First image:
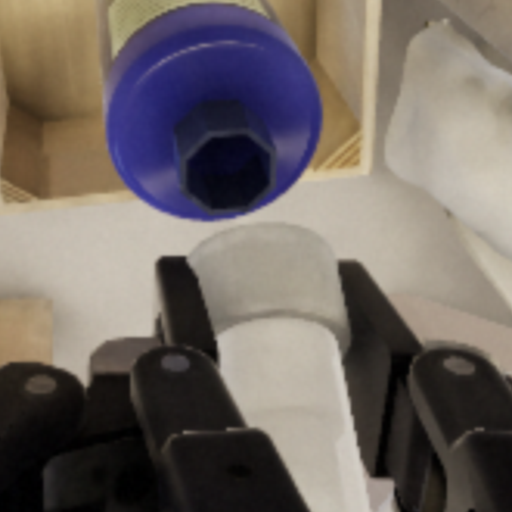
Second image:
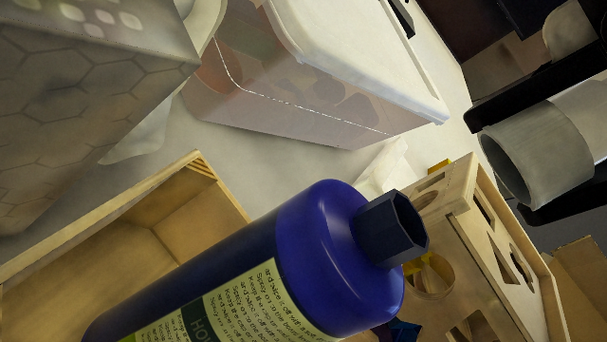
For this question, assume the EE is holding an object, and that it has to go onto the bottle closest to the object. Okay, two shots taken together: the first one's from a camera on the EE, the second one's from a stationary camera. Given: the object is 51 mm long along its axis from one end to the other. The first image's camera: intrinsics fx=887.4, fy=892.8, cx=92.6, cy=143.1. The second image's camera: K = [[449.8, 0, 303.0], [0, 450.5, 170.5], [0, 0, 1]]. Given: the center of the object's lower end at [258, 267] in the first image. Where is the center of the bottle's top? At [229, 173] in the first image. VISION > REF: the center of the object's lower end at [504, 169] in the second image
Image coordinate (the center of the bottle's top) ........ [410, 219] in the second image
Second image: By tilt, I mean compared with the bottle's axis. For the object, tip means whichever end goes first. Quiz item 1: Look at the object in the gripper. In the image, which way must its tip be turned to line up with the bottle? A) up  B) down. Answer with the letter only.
A

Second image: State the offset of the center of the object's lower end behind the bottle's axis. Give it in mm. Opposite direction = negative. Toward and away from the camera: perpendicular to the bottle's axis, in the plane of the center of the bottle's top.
2

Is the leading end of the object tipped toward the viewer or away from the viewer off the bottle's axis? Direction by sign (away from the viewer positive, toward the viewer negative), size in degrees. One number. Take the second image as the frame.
-19.4

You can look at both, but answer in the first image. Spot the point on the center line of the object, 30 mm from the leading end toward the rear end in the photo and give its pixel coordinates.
[281, 424]

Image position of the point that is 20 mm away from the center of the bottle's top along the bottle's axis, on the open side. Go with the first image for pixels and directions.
[246, 224]

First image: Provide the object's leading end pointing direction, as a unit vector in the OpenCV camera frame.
[0.00, -0.74, 0.68]

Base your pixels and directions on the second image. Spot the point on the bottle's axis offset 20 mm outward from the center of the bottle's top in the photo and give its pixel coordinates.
[469, 190]

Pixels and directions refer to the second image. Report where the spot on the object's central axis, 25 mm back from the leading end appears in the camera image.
[586, 122]

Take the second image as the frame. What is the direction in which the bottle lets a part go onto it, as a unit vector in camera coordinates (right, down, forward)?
[-0.75, 0.48, 0.46]

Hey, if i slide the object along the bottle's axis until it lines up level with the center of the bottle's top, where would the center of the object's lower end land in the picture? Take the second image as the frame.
[410, 216]

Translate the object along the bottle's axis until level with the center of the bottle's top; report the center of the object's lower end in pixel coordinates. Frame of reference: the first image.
[230, 181]
